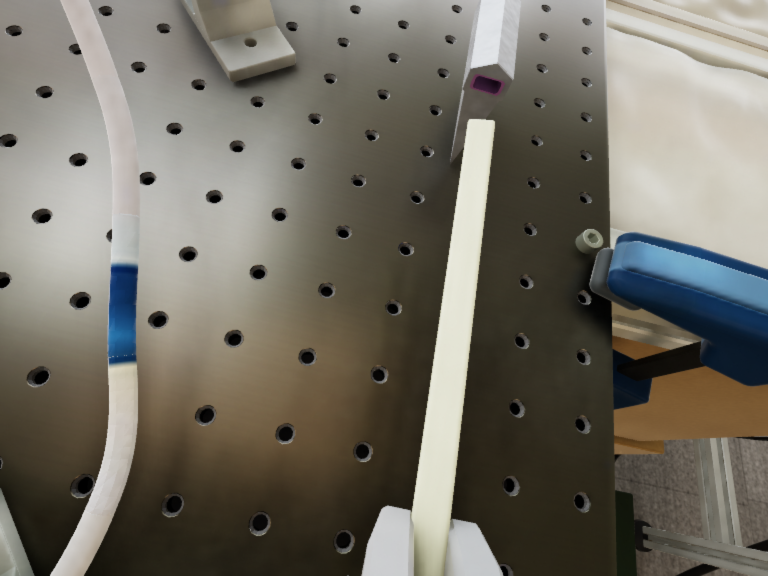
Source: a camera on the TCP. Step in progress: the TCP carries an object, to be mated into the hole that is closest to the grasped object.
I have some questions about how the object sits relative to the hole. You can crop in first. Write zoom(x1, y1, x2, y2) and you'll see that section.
zoom(380, 0, 630, 250)
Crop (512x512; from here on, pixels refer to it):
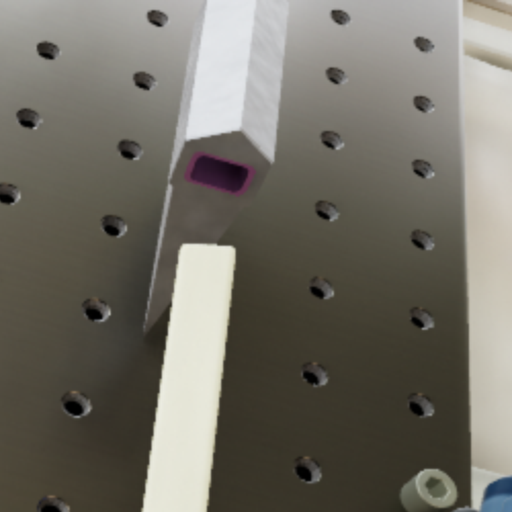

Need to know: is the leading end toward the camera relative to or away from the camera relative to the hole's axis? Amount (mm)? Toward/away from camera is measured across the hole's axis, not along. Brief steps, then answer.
Leading end at (207, 252), hole at (219, 174)
Gap along the axis ≈ 27.0 mm
Pushed straight in, it lands at (224, 127)
Its miss has a component of 46.5 px toward the camera
Scale that way ≈ 5.44 px/mm
Offset = 46.5 / 5.44 = 8.5 mm
Answer: Toward, 8.5 mm

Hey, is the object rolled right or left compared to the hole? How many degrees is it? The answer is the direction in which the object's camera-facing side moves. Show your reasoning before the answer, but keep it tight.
Across its leading end, its midline runs from (180, 250) to (235, 253)
Matched to the hole, that would run from (181, 245) to (233, 258)
So it's rolled about 15° left
Answer: Left, 15°

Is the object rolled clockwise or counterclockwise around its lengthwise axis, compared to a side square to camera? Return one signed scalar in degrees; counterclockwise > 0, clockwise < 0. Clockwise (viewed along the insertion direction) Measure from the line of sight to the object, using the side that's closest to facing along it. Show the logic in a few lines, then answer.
Across its leading end, its midline runs from (180, 250) to (235, 253)
Square to the camera, that would run from (180, 250) to (235, 253)
So it's rolled about 0°
Answer: 0

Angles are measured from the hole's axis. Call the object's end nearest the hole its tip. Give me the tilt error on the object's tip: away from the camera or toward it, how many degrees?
Toward the camera, 3°

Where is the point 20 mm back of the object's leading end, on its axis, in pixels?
(193, 363)

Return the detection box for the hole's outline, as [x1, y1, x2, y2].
[188, 154, 251, 193]

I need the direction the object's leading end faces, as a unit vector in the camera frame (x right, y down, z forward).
[0.18, -0.92, 0.36]

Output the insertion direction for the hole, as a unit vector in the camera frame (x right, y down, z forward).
[0.19, -0.90, 0.40]

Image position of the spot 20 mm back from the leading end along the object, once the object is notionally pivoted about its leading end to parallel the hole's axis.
(193, 358)
